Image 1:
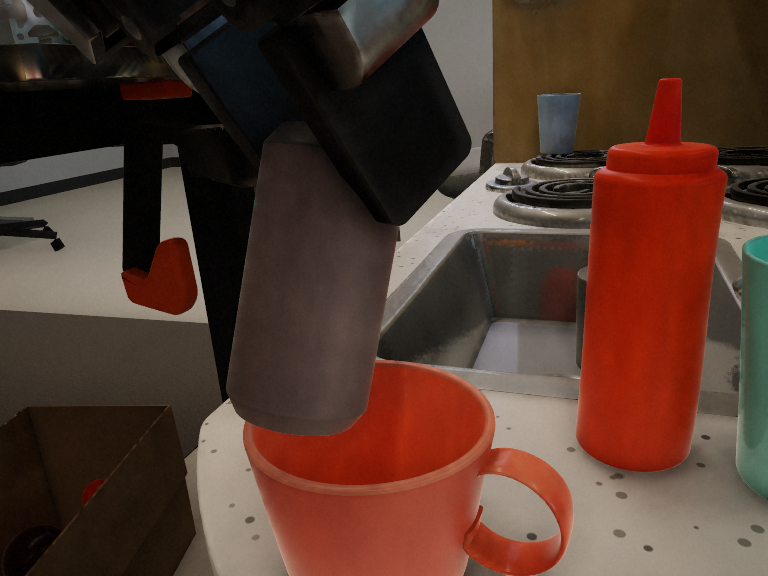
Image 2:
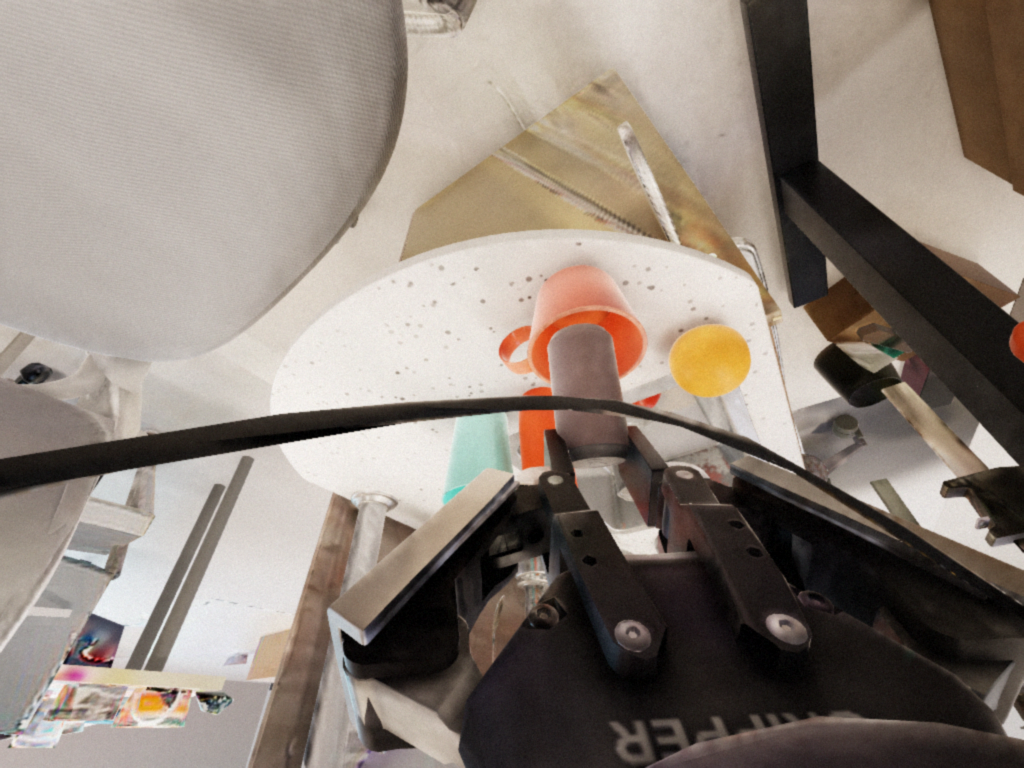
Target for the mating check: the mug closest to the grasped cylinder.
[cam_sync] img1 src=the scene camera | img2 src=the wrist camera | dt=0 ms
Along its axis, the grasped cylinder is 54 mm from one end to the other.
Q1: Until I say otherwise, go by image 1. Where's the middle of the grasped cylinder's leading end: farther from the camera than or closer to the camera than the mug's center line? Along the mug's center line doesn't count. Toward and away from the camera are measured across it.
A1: closer
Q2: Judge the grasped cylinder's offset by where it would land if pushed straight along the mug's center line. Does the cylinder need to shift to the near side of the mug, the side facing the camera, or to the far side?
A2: far
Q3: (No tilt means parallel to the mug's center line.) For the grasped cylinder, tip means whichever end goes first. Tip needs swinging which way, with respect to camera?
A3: Away from the camera.
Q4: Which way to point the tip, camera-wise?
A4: Away from the camera.
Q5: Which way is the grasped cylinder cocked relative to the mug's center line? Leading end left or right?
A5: left
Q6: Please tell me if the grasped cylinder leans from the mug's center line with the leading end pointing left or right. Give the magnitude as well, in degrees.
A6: 15° left
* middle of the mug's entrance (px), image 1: (369, 414)
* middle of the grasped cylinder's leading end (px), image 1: (294, 414)
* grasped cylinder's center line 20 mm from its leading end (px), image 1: (311, 314)
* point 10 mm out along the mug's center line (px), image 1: (366, 375)
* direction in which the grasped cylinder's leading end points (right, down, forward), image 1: [-0.17, 0.98, 0.09]
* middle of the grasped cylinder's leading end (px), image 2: (578, 336)
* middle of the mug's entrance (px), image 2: (586, 352)
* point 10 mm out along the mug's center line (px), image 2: (589, 367)
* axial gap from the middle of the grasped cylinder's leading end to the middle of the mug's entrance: 12.8 mm
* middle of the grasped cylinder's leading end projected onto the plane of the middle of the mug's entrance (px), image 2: (575, 316)
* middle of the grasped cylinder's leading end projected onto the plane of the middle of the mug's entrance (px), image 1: (301, 470)
